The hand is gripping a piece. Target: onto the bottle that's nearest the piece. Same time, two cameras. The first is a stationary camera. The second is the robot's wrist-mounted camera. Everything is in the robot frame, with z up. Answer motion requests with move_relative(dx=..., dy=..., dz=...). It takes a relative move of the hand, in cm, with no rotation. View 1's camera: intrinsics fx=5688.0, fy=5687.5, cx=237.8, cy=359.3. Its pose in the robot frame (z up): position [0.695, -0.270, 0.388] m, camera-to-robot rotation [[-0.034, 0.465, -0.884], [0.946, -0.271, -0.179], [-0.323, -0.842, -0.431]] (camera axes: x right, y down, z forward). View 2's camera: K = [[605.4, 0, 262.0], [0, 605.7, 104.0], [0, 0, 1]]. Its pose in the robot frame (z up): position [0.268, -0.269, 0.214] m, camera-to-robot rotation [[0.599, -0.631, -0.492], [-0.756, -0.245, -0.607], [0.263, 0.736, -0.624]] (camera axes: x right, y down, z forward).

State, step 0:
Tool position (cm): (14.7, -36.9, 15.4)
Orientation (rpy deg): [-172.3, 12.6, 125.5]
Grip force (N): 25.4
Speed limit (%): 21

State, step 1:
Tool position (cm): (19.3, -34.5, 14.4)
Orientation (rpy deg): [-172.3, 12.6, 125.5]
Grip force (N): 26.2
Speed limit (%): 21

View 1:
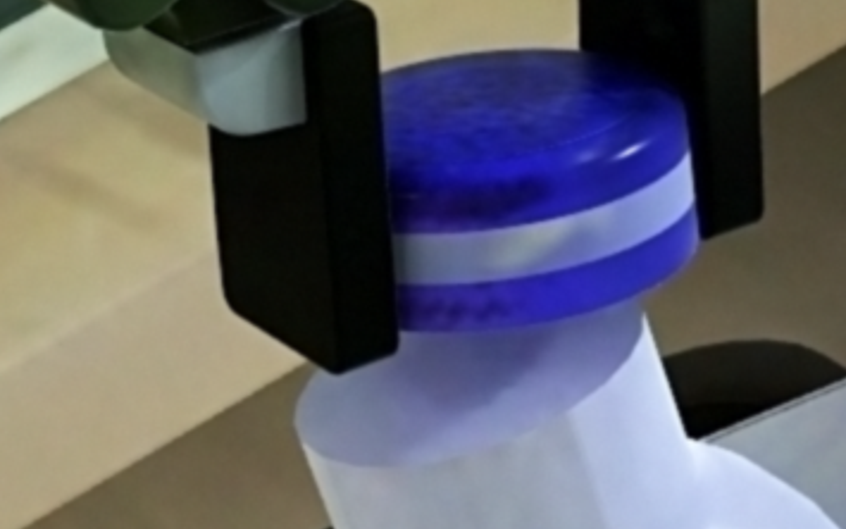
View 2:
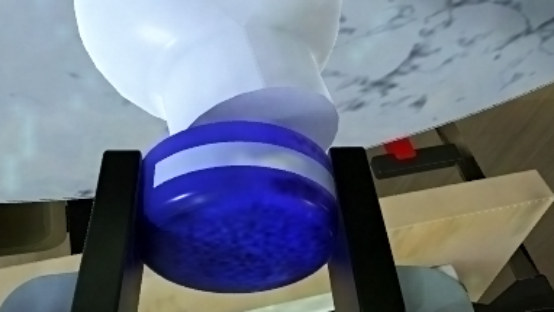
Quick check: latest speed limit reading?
21%

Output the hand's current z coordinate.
14.4 cm

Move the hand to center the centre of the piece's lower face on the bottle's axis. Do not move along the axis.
move_relative(dx=0.4, dy=-0.6, dz=0.0)
